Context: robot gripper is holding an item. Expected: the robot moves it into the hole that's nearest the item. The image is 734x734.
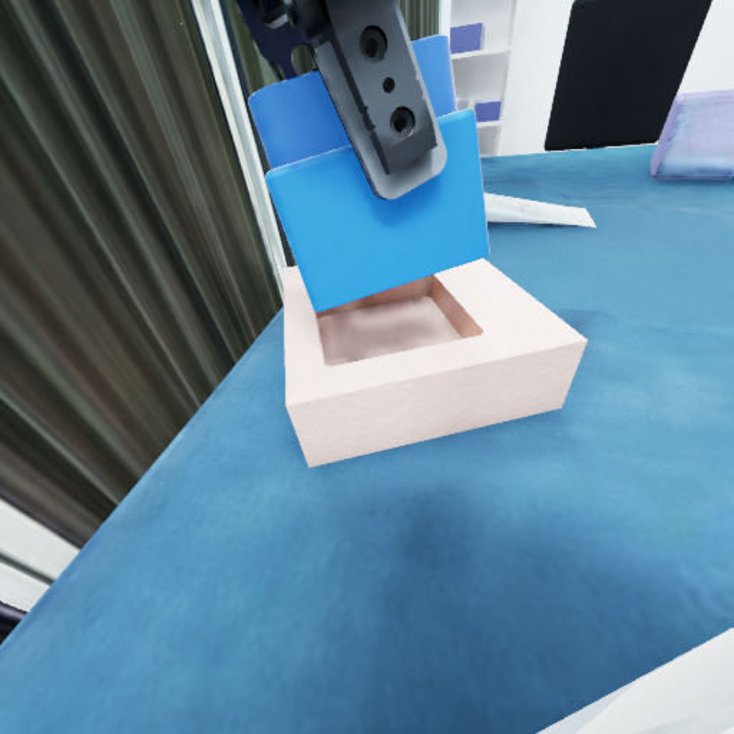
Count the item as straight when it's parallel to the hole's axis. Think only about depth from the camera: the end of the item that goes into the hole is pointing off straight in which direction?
Toward the camera

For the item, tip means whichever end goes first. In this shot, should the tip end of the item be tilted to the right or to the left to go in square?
It should be tilted to the left.

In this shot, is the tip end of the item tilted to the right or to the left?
It's tilted to the right.

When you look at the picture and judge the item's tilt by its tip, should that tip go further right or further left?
The tip should go further left.
